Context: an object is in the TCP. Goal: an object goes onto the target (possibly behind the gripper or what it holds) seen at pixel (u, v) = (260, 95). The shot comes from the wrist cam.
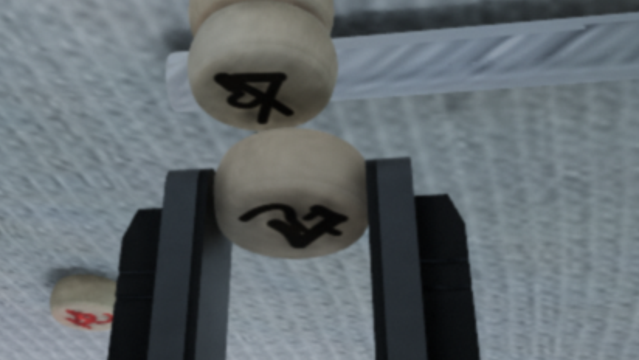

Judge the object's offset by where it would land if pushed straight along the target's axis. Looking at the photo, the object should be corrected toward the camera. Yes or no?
Yes
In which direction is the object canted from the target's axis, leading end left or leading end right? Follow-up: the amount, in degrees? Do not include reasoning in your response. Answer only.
0°
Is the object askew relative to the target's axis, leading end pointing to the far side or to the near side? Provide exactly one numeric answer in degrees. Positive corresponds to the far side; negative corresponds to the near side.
1
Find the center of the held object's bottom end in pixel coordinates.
[293, 166]
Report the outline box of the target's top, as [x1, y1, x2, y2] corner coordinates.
[191, 50, 331, 135]
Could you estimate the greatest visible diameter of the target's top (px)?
141 px
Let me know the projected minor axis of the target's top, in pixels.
84 px
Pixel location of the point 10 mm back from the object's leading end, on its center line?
[292, 220]
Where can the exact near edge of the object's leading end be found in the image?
[296, 122]
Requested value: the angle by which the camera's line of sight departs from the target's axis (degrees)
54°
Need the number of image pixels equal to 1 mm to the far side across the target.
3.6
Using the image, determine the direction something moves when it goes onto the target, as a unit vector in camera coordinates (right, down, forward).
[0.06, -0.86, 0.51]
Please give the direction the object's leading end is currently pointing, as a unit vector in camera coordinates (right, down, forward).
[0.05, -0.85, 0.53]
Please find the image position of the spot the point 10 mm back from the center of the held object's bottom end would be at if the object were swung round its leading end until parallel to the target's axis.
[291, 221]
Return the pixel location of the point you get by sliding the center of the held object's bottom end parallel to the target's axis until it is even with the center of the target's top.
[295, 102]
